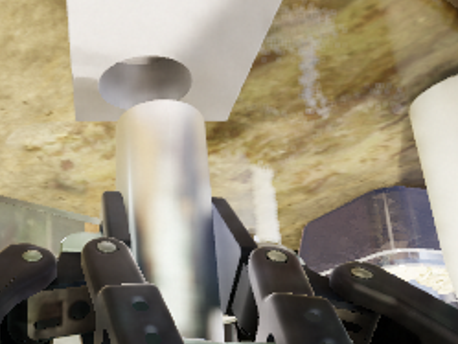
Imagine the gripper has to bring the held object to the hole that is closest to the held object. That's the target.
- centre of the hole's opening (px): [144, 85]
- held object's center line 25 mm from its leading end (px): [161, 187]
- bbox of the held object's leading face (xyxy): [115, 98, 204, 149]
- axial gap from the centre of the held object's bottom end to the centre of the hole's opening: 21.1 mm
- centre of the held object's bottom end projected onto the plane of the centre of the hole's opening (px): [157, 76]

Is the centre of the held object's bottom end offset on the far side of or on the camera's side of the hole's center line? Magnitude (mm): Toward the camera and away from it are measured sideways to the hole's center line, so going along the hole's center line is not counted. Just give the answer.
5.0 mm to the camera's side

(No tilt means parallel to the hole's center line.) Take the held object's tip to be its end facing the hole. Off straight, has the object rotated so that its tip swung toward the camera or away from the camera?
Away from the camera

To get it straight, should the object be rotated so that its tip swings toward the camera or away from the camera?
Toward the camera
